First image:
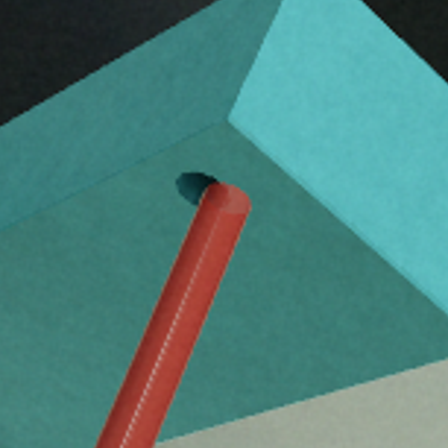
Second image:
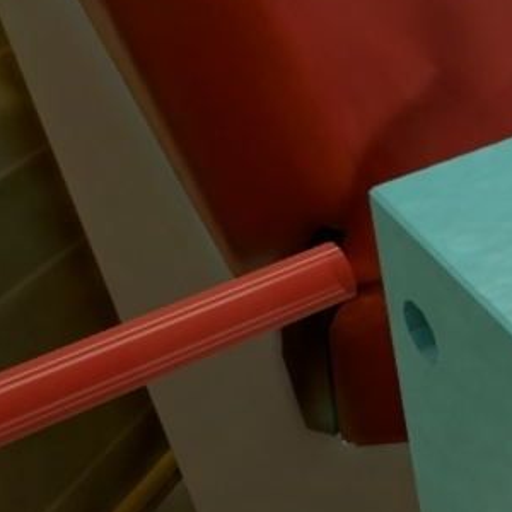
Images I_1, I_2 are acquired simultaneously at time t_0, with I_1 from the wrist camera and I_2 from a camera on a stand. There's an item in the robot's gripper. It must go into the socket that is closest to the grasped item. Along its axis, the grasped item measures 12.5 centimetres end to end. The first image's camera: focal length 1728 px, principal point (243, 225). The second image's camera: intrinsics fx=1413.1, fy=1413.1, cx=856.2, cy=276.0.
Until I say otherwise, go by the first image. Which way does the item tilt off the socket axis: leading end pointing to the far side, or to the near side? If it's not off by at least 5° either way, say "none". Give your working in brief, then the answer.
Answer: If it were straight, the item would be seen about 55° from end-on
It's seen about 56° from end-on
Its rear end leans 56 - 55 = 1° to the far side, so its leading end points to the near side
=> none

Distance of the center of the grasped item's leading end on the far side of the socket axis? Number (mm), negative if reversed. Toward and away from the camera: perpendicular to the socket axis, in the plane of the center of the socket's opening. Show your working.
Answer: The first image: leading end at (228, 198), socket at (202, 191)
The second image: leading end at (341, 269), socket at (420, 331)
Let g be the gap along the axis, d the offset away from the first image's camera, and s the offset to the right in the first image
s ≈ 3.0 mm
In the first image it looks -0.4 mm out along the axis: 0.82 g + 0.57 d - 0.01 s = -0.4
In the second image it looks -8.2 mm across the axis (down is positive): 0.96 d + 0.28 s = -8.2
Solving: g = 6.1 mm, d = -9.4 mm
=> -9.4

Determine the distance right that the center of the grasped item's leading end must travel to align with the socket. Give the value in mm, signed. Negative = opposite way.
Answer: -3.0

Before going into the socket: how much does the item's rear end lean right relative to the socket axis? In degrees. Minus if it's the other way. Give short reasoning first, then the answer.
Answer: Leading end at (228, 198)
30 mm back along its center line: (133, 424)
If it were straight, that would be at (128, 420)
The difference has a component of 6.5 px right
At about 9.87 px/mm, that's 6.5 / 9.87 = 0.7 mm
Its rear end leans asin(0.7 / 30) = 1° that way, so its leading end points left
=> 1
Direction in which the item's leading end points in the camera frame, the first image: [0.32, -0.77, 0.55]
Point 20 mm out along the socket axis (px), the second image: (218, 418)
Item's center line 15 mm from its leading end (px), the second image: (178, 335)
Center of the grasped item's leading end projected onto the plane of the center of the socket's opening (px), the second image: (401, 245)
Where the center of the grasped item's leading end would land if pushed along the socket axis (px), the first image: (246, 159)
